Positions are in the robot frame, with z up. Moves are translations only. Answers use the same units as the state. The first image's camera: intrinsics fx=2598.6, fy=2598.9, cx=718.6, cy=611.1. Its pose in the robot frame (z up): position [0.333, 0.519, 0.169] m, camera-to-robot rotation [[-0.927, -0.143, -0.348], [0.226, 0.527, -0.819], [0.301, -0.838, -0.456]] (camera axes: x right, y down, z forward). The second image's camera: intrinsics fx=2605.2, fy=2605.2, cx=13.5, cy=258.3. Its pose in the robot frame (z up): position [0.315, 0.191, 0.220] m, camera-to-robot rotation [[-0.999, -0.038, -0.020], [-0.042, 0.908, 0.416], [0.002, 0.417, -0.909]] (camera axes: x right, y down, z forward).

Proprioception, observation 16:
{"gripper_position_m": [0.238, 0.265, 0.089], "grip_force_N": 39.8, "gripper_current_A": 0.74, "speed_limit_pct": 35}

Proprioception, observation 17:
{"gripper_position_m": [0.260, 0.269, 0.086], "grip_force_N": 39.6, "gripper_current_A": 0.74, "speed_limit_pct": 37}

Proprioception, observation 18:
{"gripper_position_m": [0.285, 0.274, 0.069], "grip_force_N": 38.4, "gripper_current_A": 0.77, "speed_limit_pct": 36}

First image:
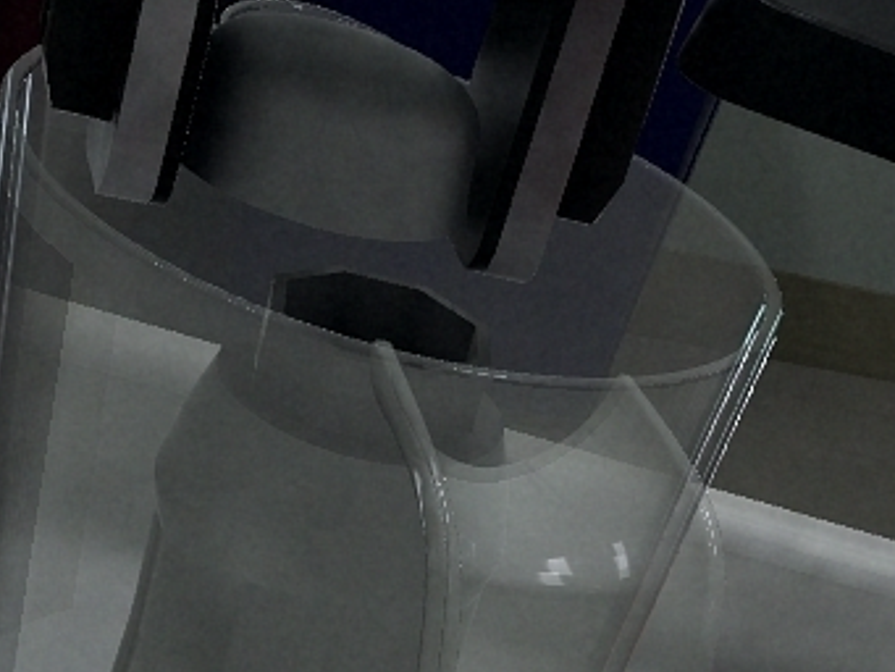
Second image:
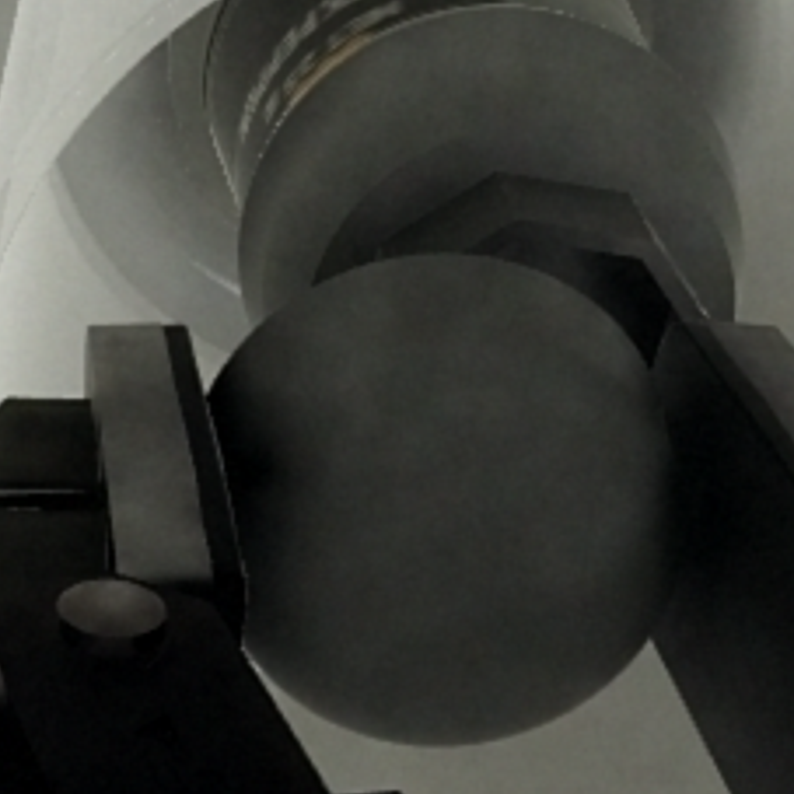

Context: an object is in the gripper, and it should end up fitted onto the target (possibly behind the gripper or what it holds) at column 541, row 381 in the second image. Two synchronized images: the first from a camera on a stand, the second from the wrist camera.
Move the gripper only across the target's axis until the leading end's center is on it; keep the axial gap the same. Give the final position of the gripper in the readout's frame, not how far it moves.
[0.275, 0.274, 0.069]
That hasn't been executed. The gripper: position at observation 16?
[0.238, 0.265, 0.089]
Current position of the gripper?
[0.285, 0.274, 0.069]
